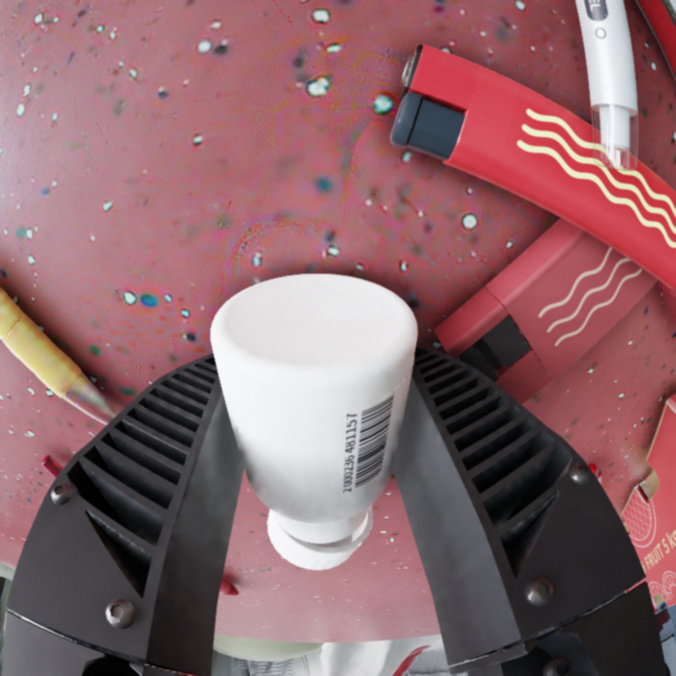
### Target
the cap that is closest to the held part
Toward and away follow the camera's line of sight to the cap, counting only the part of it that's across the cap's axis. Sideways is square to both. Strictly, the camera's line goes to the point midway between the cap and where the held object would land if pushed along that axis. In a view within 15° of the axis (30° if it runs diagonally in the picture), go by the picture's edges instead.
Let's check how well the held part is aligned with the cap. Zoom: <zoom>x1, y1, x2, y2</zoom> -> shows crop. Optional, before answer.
<zoom>160, 260, 530, 630</zoom>
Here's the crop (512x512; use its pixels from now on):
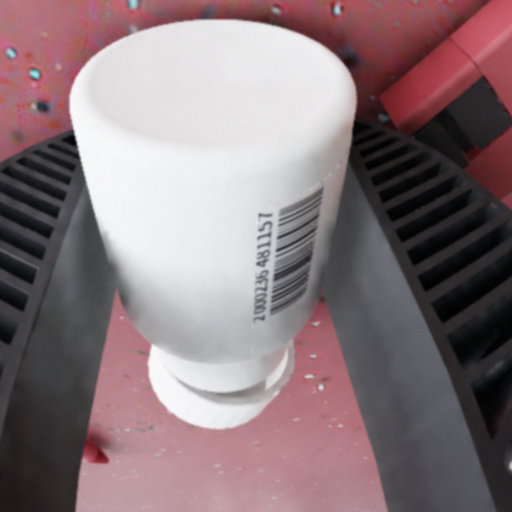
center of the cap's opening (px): [227, 342]
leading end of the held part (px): [222, 332]
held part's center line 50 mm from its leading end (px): [213, 121]
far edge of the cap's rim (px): [249, 299]
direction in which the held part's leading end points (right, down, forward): [-0.01, 0.84, 0.54]
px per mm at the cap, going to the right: 4.8
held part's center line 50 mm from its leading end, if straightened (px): [318, 127]
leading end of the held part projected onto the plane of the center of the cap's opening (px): [213, 349]

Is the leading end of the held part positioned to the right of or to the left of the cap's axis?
left

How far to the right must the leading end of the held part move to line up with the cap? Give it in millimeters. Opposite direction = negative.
1.9

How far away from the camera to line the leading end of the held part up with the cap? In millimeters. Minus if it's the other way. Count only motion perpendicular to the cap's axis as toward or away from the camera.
3.3

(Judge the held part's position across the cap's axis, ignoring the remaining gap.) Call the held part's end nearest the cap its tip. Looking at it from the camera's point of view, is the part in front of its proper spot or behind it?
front

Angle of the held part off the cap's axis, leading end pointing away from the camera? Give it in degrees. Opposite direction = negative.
7

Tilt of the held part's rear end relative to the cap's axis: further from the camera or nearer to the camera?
nearer
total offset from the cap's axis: 3.8 mm
